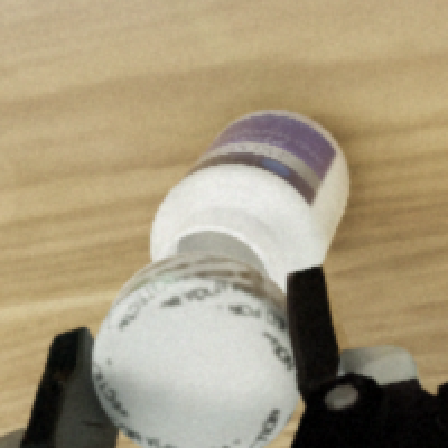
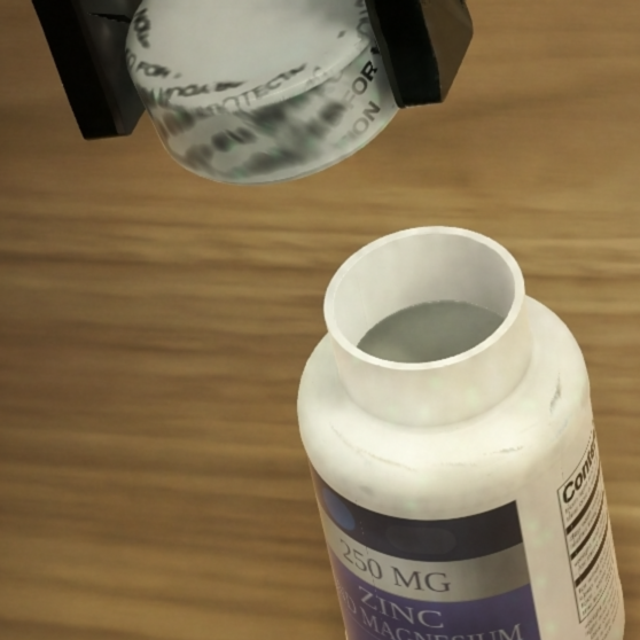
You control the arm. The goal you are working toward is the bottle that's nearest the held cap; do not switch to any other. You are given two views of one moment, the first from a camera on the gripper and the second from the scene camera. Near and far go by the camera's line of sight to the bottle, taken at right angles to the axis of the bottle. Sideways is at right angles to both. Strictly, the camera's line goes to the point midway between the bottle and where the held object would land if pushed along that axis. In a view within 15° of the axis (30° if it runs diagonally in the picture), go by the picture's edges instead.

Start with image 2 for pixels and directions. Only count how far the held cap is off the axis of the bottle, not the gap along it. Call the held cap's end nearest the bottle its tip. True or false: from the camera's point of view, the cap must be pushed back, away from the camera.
True

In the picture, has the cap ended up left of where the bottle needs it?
Yes

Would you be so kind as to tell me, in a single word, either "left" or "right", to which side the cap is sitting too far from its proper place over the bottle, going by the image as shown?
left

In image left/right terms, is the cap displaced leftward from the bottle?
Yes

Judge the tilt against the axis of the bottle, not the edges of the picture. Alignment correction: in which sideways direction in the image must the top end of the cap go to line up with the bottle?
Right

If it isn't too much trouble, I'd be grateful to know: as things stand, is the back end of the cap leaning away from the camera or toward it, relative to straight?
Away
